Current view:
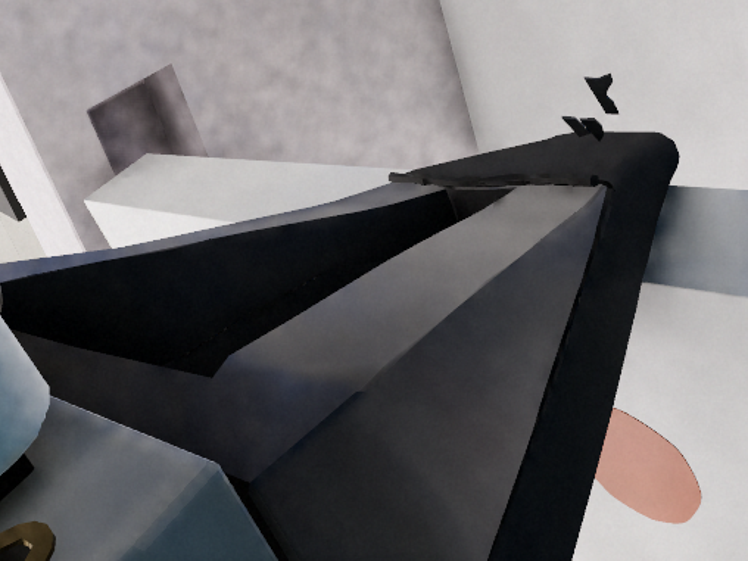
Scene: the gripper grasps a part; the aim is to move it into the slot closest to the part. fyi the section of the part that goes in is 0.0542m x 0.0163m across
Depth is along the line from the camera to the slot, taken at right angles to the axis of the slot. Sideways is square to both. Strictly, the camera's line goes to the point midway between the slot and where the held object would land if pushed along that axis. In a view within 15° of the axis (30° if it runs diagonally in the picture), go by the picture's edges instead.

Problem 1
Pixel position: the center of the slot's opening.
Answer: [182, 211]

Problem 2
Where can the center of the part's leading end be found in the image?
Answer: [179, 287]

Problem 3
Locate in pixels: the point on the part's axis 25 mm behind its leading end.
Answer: [251, 305]

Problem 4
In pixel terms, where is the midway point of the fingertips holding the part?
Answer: [716, 368]

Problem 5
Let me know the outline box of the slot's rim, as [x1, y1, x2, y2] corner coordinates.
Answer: [85, 63, 264, 348]

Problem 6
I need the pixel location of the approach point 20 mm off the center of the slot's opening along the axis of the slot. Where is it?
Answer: [234, 233]

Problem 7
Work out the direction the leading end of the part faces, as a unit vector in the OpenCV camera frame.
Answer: [-0.60, -0.07, 0.79]

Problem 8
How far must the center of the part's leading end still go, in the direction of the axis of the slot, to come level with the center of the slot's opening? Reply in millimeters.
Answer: 8 mm

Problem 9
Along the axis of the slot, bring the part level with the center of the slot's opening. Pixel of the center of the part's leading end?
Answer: [161, 277]

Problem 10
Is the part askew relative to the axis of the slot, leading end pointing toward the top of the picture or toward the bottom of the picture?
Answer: Down

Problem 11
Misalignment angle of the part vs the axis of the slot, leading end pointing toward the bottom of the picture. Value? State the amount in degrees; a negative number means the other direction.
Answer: 8

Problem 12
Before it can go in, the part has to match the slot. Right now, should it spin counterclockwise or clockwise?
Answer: clockwise
